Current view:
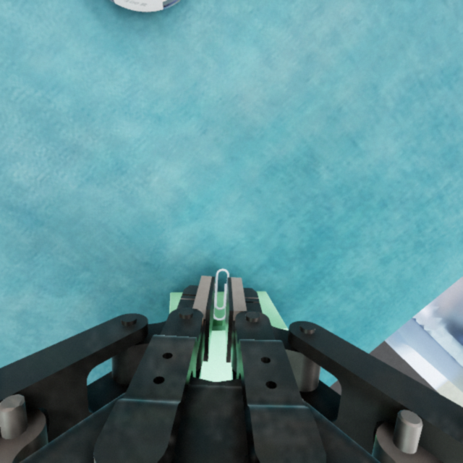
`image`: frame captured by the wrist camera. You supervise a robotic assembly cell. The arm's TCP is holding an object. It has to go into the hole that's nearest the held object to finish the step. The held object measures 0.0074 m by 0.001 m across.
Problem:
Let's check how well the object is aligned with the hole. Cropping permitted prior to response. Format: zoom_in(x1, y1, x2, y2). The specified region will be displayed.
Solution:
zoom_in(170, 250, 270, 350)
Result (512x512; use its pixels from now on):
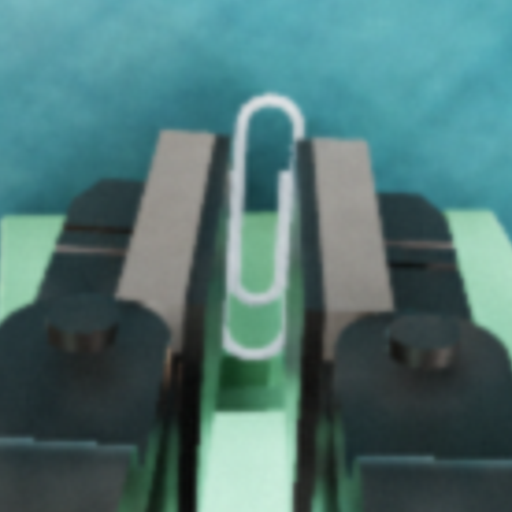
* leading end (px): (252, 359)
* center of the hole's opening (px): (220, 371)
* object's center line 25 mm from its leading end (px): (265, 124)
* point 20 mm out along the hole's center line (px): (231, 183)
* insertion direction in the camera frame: [-0.07, 0.96, 0.26]
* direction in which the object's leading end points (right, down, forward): [-0.06, 0.96, 0.27]

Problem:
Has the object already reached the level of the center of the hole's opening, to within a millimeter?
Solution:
yes
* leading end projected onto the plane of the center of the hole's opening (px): (252, 364)

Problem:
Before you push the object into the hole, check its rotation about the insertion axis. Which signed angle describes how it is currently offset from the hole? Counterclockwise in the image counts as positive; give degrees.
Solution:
-7.9°

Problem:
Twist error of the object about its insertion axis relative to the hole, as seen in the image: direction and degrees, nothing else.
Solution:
clockwise 7.9°

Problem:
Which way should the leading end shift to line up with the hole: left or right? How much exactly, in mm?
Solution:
left, 3.0 mm

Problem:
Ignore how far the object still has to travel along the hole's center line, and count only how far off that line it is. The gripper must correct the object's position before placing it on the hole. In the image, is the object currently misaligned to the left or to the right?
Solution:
To the right

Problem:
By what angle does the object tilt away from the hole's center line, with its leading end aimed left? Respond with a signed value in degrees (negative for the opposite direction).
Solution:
-0.6

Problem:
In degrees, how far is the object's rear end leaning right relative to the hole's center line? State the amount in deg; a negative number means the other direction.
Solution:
-0.6
